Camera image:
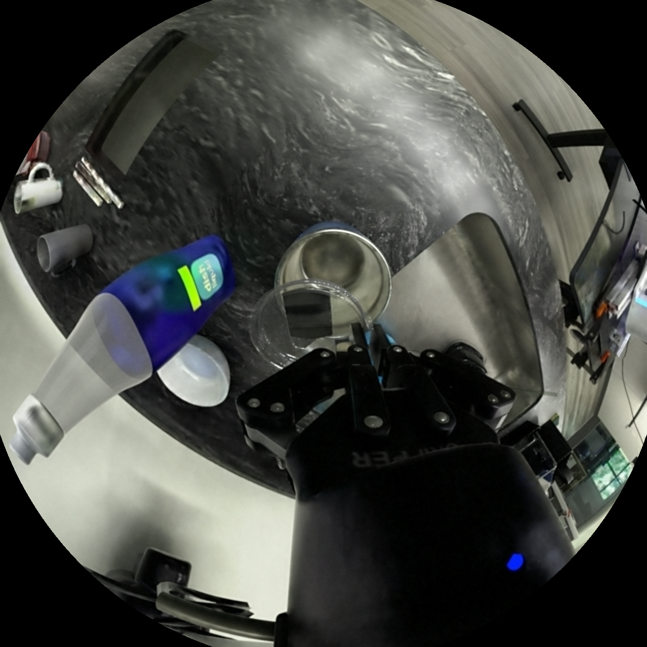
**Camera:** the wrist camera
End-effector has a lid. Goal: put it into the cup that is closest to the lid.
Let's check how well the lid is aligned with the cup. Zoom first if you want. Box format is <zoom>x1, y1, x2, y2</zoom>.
<zoom>190, 200, 430, 440</zoom>
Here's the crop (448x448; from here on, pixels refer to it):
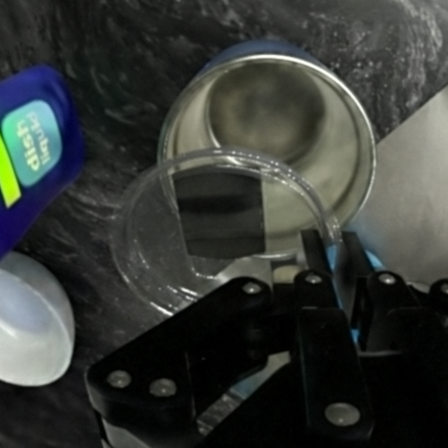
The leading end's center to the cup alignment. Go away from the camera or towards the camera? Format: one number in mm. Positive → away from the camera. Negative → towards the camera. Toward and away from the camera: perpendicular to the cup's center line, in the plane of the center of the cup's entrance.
-26.6
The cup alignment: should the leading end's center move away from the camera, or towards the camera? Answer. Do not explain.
towards
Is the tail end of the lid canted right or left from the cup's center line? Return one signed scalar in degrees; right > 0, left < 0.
-0.4
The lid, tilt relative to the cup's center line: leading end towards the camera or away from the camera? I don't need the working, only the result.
towards
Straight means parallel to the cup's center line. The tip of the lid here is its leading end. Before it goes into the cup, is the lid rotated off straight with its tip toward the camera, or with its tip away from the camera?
It's rotated with its tip toward the camera.
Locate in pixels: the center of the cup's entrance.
(268,166)
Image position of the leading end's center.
(226,232)
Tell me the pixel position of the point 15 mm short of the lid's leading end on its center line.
(224,257)
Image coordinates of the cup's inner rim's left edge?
(164,162)
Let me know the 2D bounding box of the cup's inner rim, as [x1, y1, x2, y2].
[165, 61, 370, 256]
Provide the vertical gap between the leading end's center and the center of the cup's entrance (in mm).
7.5 mm
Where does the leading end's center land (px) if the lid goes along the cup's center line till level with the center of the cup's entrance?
(227,224)
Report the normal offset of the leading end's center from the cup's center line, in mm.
30.9 mm
